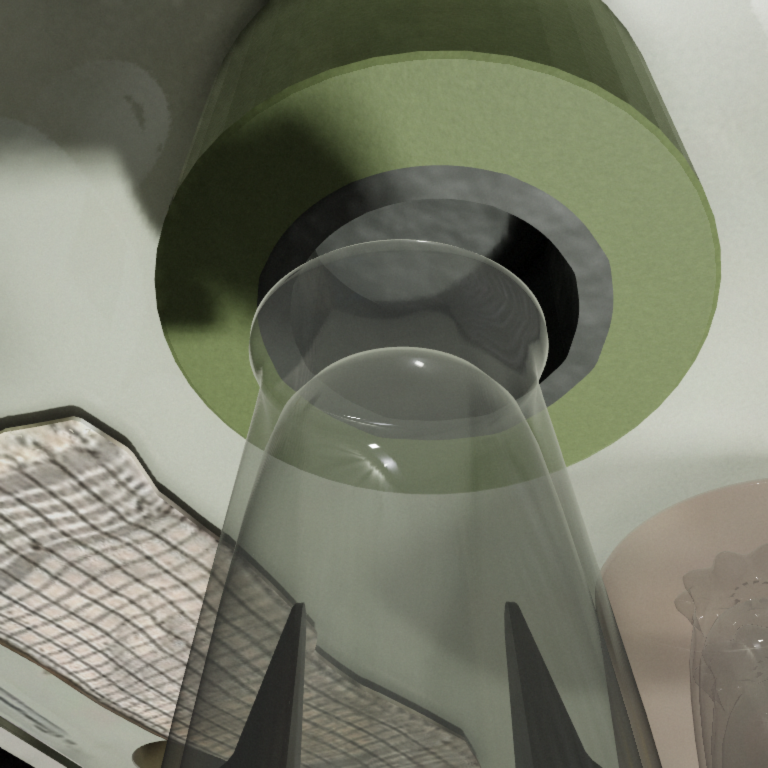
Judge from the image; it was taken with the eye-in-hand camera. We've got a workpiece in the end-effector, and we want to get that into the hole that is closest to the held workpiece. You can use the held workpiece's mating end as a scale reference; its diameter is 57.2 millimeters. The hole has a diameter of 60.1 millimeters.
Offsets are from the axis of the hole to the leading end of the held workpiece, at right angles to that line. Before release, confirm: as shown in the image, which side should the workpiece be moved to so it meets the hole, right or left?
Right
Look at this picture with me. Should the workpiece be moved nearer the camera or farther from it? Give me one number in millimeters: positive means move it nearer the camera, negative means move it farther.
-5.5 mm
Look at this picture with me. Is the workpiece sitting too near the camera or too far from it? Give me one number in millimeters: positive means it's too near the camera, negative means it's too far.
+5.5 mm
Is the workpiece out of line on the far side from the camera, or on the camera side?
On the camera side, 5.5 mm.
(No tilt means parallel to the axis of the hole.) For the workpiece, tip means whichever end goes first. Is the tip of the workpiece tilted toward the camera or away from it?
toward
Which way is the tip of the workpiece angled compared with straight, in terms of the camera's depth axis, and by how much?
Toward the camera, 7.9°
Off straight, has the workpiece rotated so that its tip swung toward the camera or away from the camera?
Toward the camera
